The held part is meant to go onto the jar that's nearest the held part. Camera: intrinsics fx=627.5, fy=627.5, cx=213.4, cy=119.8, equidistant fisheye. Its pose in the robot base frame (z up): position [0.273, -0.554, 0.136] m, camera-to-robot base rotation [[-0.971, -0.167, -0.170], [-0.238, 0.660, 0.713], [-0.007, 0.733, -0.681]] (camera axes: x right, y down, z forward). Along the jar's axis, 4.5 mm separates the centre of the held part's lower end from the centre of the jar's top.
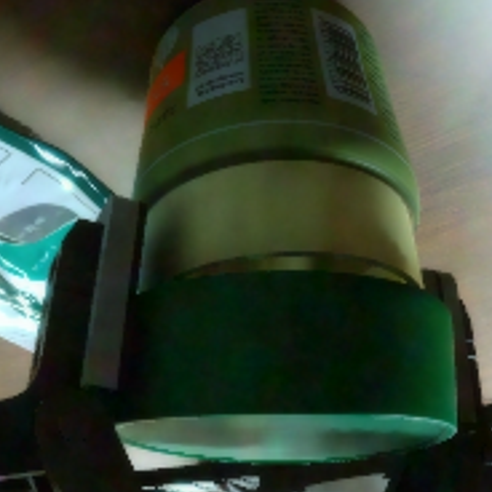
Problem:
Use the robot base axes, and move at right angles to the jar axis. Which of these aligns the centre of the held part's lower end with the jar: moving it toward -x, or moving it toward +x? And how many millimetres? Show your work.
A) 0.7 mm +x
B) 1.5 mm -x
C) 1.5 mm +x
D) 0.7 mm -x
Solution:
Move to the right ≈ 0.1 mm, along [-0.94, -0.35, 0.00]
Move away from the viewer ≈ 4.1 mm, along [-0.35, 0.94, 0.00]
x: 0.1 × -0.94 + 4.1 × -0.35 = -1.5 mm
Final answer: B
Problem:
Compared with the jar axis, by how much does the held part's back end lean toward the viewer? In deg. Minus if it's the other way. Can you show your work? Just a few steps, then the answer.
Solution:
Leading end at (281, 336)
20 mm back along its center line: (280, 432)
If it were straight, that would be at (286, 430)
The difference has a component of 2.3 px away from the viewer
At about 1.25 px/mm, that's 2.3 / 1.25 = 1.8 mm
Its back end leans asin(1.8 / 20) = 5° that way, so its leading end points toward the viewer
Final answer: -5
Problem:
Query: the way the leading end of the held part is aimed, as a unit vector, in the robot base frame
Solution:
[-0.02, -0.10, -0.99]
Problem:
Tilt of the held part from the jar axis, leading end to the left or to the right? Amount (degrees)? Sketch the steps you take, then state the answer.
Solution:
Leading end at (281, 336)
20 mm back along its center line: (280, 432)
If it were straight, that would be at (286, 430)
The difference has a component of 5.5 px to the left
At about 5.27 px/mm, that's 5.5 / 5.27 = 1.0 mm
Its back end leans asin(1.0 / 20) = 3° that way, so its leading end points to the right
Final answer: Right, 3 deg
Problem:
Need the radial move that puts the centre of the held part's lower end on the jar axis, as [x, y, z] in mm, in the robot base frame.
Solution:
[-1.5, 3.8, 0.0]
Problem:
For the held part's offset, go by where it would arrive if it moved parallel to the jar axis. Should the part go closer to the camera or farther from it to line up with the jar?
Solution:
Farther
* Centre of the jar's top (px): (281, 324)
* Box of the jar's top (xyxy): [136, 251, 425, 373]
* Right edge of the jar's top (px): (424, 312)
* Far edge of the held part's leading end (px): (284, 377)
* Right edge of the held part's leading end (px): (447, 329)
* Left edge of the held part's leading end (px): (117, 333)
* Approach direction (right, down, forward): [0.01, -0.73, 0.68]
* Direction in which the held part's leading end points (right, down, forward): [0.05, -0.79, 0.61]
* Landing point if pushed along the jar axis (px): (280, 316)
